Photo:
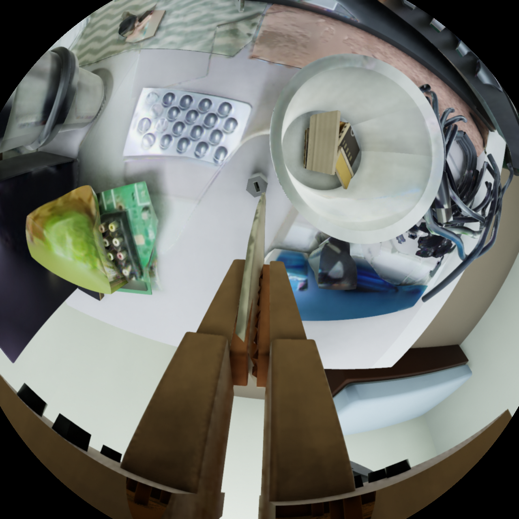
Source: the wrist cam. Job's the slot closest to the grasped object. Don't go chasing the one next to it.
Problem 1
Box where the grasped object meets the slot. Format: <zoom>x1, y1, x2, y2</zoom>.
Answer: <zoom>200, 150, 300, 250</zoom>
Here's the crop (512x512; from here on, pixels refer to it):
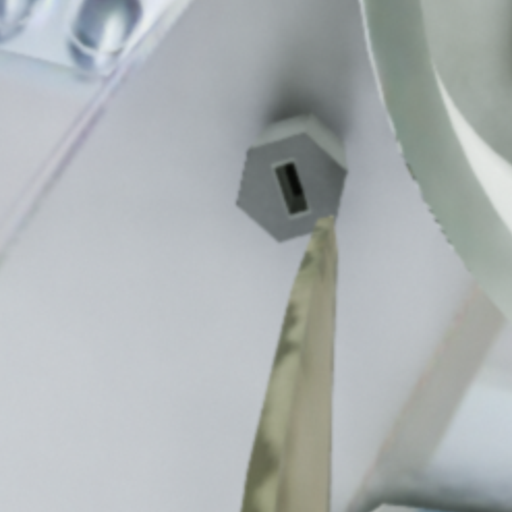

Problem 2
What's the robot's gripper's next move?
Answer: Tilt the grasped object's back end 7 degrees up in the image, pivoting on its leading end. Turn it 5 degrees counterclockwise, as seen from its back end. Shift the grasped object 5 mm left and 3 mm up in the image. Then slide it straight in.
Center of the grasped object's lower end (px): (326, 221)
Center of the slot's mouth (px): (291, 188)
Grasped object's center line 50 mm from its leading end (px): (308, 408)
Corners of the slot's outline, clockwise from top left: (273, 167), (293, 161), (308, 209), (289, 215)
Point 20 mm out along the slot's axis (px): (284, 214)

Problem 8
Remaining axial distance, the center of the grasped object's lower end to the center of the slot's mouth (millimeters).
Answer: Unclear when looking along the axis: roughly 5 to 20 mm. A look from the side would help.
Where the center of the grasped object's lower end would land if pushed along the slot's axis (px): (326, 211)
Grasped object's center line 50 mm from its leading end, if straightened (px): (322, 333)
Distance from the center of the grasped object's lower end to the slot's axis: 5 mm
